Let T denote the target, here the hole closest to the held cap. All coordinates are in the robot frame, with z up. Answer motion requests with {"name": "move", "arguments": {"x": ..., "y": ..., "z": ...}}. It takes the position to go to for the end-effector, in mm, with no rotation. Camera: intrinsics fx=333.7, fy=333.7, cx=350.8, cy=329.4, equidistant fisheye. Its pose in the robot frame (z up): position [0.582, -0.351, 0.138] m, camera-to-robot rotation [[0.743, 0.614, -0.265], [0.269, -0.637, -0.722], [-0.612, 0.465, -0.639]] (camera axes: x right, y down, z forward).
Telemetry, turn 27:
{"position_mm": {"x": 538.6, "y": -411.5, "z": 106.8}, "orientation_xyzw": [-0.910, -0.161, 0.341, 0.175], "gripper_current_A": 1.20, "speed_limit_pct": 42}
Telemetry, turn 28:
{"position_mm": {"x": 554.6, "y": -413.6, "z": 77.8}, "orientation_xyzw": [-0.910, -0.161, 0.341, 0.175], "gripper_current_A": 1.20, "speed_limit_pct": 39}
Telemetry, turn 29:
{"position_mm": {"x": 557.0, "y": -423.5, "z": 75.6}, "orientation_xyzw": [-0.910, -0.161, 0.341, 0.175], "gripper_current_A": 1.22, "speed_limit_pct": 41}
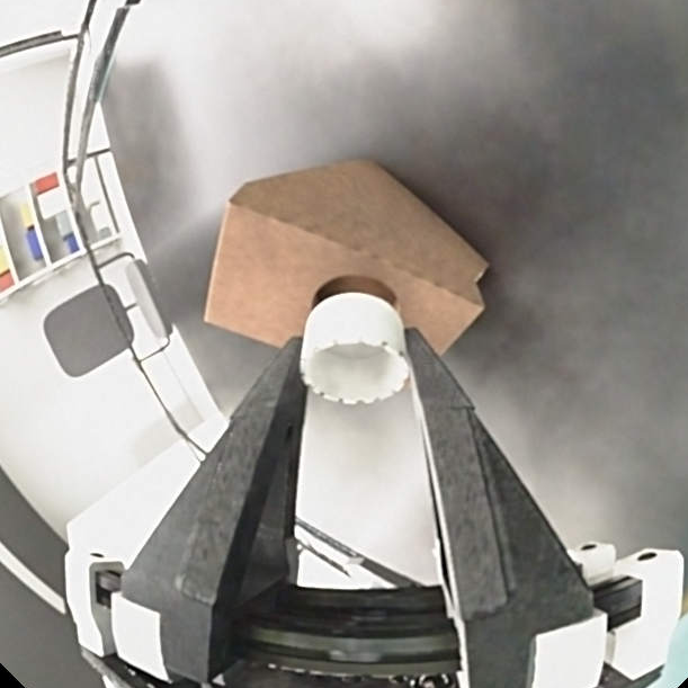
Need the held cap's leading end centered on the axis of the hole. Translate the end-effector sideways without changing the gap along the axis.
{"name": "move", "arguments": {"x": 557.5, "y": -427.3, "z": 75.5}}
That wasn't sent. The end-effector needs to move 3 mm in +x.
{"name": "move", "arguments": {"x": 560.0, "y": -423.5, "z": 75.6}}
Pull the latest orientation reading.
[-0.910, -0.161, 0.341, 0.175]
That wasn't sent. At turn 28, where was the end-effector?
{"x": 554.6, "y": -413.6, "z": 77.8}
